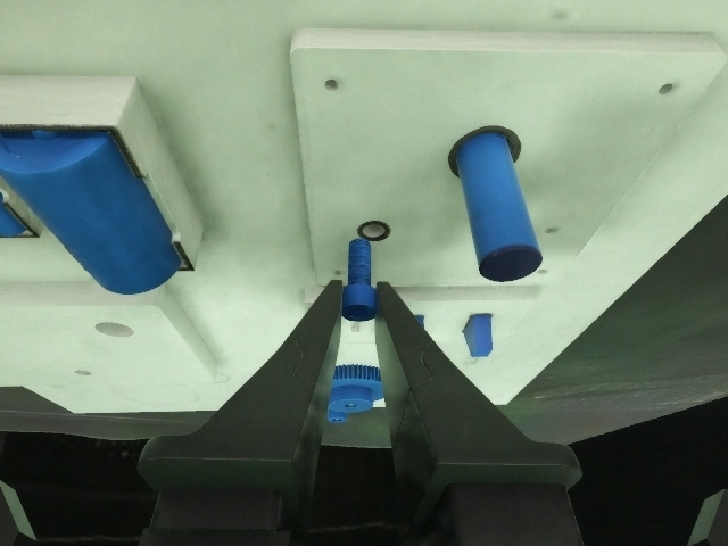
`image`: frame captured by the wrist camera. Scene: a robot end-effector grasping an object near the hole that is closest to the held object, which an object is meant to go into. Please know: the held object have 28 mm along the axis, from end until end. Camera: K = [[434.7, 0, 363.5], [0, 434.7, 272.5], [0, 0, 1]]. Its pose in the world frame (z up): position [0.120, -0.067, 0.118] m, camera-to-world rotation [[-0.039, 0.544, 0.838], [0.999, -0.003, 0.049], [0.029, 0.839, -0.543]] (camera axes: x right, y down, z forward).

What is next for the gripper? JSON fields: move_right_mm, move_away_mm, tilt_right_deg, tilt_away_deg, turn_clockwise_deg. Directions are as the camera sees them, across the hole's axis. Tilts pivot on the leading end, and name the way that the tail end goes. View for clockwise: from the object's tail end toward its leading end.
{"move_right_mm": 5.4, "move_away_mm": 4.4, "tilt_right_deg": 2, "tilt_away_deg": 0, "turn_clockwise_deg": 0}

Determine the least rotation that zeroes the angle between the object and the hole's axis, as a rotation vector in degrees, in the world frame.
[-2, 0, 0]

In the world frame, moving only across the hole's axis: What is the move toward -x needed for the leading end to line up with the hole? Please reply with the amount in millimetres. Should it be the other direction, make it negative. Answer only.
-4.0

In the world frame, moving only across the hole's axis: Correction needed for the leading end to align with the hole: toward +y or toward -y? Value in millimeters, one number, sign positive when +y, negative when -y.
5.7

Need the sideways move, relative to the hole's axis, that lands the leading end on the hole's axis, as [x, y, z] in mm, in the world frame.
[4.0, 5.7, 0.0]

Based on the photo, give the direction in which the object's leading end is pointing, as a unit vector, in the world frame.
[0.00, 0.04, -1.00]

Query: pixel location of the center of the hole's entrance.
(373, 231)

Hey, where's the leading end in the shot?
(359, 244)

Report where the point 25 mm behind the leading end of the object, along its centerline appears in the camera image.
(359, 306)

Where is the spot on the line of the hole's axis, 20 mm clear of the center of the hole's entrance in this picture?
(376, 276)

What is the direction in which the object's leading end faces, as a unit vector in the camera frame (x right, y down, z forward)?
[0.01, -0.84, 0.55]

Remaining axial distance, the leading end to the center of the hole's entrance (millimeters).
9.3 mm

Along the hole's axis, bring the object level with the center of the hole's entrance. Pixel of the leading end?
(359, 224)
